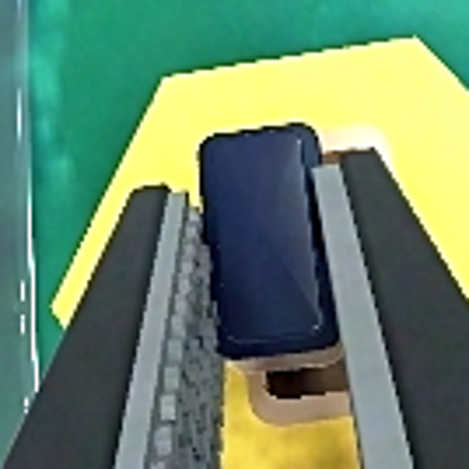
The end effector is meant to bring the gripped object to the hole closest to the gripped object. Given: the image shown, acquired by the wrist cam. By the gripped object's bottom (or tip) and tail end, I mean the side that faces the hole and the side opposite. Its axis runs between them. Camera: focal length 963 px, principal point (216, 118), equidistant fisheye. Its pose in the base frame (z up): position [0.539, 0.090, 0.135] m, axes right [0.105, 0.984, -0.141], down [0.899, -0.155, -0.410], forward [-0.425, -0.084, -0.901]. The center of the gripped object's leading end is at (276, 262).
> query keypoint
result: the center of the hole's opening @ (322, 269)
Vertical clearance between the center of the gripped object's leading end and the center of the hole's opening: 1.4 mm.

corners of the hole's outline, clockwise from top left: (235, 166), (374, 144), (415, 379), (264, 402)
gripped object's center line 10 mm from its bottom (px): (268, 239)
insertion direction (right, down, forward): [0.14, 0.41, 0.90]
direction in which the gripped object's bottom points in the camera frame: [0.16, 0.40, 0.90]
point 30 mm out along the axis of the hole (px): (310, 185)
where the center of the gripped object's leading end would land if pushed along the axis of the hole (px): (277, 265)
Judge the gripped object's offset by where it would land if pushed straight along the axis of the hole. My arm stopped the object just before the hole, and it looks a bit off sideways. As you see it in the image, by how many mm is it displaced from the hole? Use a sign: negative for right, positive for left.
+5.3 mm
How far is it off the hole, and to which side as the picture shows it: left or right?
5.3 mm to the left
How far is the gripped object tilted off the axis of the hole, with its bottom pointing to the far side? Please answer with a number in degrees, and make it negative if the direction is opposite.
0.3
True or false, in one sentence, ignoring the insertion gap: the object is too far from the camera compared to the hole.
True, it is too far from the camera.
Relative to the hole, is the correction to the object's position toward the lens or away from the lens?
Toward the lens
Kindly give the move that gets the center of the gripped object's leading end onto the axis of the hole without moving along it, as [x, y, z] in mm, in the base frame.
[1.4, 5.4, 0.0]
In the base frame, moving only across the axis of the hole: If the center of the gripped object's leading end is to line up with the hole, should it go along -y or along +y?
+y
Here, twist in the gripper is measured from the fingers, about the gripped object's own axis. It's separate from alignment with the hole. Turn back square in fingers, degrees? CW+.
-2.2°
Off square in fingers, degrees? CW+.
+2.2°
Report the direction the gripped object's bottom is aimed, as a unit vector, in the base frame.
[-0.01, 0.02, -1.00]
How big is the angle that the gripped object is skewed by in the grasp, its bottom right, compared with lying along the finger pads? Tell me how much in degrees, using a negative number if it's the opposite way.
0.6
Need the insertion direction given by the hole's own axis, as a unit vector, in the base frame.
[0.00, 0.00, -1.00]
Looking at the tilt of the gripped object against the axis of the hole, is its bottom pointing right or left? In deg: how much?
right, 1.1°
